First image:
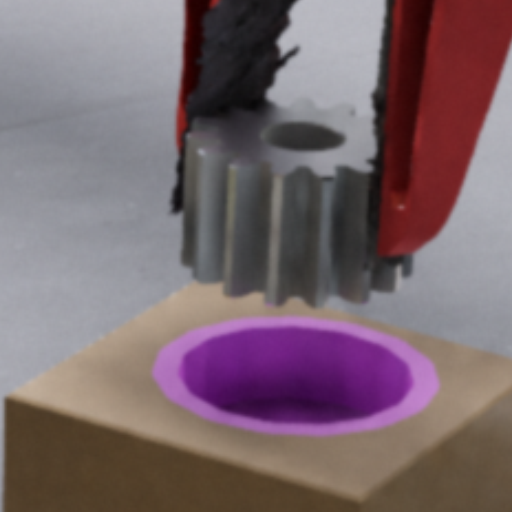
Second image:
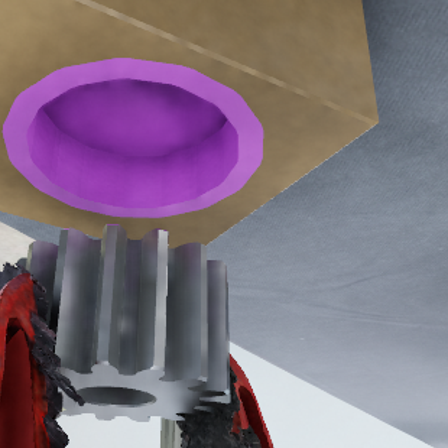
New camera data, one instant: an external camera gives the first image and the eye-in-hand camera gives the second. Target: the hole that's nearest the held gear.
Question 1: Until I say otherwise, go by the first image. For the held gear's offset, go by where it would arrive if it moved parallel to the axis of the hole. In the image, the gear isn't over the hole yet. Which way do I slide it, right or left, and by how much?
Right, 1.0 mm
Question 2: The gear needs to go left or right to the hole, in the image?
Right
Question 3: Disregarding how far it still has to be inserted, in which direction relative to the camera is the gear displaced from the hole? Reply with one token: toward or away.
toward
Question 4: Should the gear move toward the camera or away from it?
away
